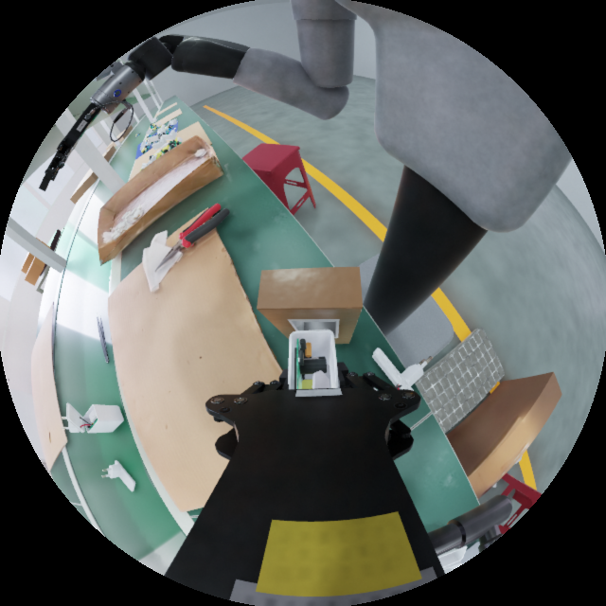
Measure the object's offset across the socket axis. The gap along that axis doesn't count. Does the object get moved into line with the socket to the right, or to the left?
right
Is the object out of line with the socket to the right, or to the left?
left
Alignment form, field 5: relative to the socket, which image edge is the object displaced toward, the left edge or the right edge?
Left edge
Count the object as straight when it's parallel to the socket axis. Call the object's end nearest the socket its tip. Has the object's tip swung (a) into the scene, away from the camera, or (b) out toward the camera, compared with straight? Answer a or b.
a
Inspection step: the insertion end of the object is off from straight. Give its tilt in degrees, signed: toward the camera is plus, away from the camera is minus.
-19.9°
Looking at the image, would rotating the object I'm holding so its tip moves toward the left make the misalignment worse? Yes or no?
Yes
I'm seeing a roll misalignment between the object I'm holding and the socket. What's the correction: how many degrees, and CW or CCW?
3.1° CCW
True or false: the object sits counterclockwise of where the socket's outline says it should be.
False.
